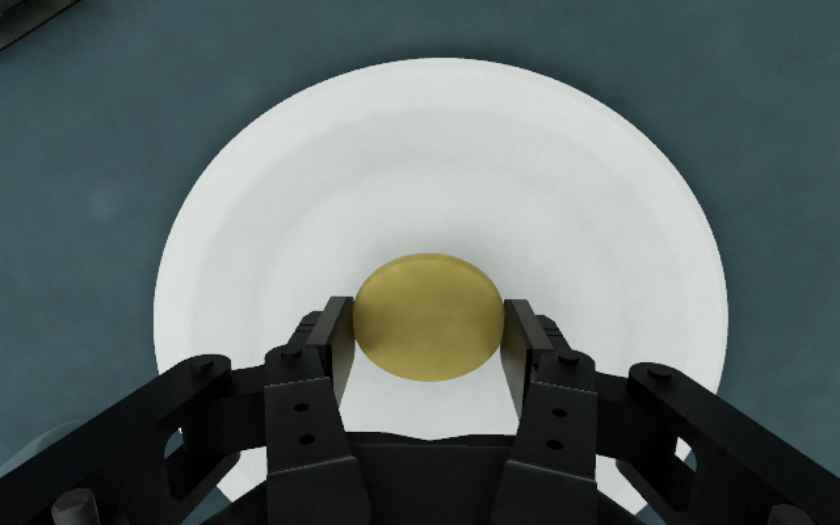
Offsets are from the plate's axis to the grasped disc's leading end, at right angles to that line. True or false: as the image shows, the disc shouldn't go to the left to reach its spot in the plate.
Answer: True
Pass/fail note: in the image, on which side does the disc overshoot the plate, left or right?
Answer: Left
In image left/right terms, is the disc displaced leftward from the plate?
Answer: Yes
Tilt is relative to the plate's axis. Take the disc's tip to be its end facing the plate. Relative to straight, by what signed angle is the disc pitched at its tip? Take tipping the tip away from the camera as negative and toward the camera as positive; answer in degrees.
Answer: +14.8°
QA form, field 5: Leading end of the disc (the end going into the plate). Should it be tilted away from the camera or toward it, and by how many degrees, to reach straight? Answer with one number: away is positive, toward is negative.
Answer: 14.8°
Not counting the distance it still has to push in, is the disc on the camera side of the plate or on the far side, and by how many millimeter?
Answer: On the camera side, 22.7 mm.
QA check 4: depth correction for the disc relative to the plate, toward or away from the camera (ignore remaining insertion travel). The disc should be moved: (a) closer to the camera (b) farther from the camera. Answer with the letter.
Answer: b
